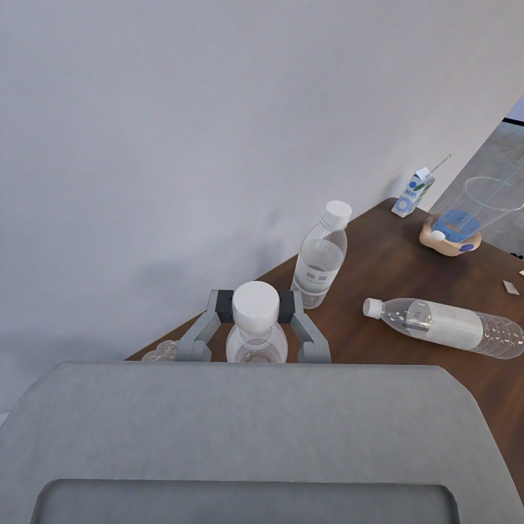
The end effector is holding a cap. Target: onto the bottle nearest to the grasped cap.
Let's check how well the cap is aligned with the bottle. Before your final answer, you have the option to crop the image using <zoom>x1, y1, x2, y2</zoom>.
<zoom>210, 270, 310, 370</zoom>
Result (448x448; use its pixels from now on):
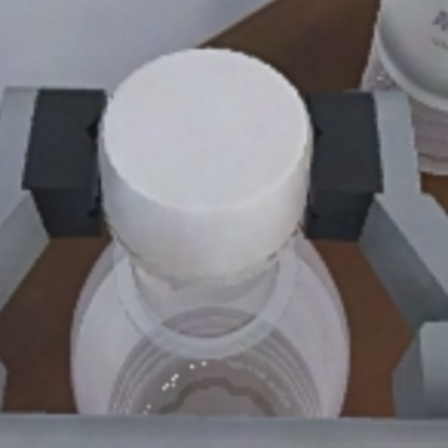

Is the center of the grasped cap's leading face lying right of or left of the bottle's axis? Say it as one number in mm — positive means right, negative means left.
1

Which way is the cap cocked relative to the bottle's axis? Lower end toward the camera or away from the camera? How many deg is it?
Toward, 10°

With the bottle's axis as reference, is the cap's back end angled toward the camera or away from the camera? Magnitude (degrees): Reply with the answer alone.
Away, 10°

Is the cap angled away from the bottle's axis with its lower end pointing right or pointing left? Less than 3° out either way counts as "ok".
ok

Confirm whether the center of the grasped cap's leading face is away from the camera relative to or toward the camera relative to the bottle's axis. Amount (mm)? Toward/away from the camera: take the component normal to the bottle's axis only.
0 mm

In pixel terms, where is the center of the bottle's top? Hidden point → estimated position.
(205, 259)

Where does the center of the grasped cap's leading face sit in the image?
(205, 196)

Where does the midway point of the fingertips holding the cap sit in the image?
(207, 100)

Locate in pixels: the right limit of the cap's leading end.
(305, 191)

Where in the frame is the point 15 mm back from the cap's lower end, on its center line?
(205, 136)

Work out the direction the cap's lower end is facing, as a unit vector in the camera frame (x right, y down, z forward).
[-0.02, 0.75, 0.66]

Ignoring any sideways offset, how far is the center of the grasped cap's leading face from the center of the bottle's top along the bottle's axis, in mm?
27 mm

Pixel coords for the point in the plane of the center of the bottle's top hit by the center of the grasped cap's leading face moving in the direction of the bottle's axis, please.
(208, 258)

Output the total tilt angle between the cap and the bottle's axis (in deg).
10°
